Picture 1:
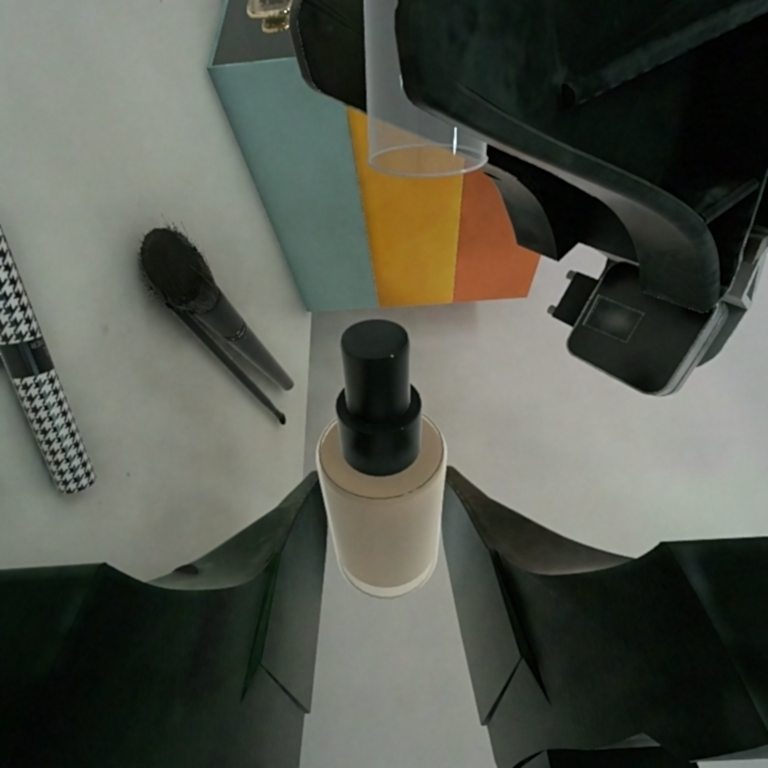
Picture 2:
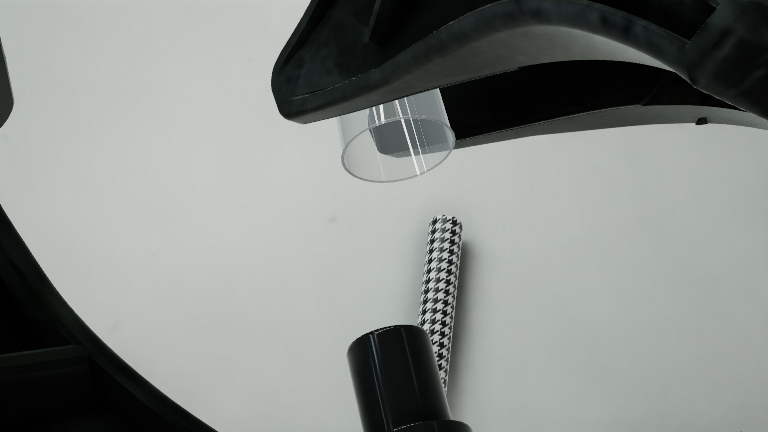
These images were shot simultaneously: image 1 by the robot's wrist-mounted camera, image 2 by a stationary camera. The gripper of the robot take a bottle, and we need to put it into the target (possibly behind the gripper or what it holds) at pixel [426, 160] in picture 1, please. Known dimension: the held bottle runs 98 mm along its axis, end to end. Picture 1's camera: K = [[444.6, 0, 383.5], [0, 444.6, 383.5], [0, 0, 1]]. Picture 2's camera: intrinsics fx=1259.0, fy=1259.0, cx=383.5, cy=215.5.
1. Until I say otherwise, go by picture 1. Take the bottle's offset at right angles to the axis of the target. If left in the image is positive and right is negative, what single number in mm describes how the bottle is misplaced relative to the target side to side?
+11.5 mm
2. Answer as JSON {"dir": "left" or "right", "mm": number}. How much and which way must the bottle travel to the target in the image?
{"dir": "right", "mm": 11.5}
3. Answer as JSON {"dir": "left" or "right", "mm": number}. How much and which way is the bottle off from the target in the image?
{"dir": "left", "mm": 11.5}
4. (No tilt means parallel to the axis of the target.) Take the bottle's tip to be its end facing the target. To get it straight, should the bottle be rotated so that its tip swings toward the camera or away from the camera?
Away from the camera
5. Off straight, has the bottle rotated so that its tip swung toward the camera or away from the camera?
Toward the camera
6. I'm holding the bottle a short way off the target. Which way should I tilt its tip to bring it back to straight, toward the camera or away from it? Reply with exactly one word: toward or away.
away
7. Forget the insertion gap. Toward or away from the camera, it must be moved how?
Away from the camera
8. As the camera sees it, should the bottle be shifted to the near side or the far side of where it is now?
the far side
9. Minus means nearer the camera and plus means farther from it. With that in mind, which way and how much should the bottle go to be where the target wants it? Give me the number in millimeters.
+8.6 mm
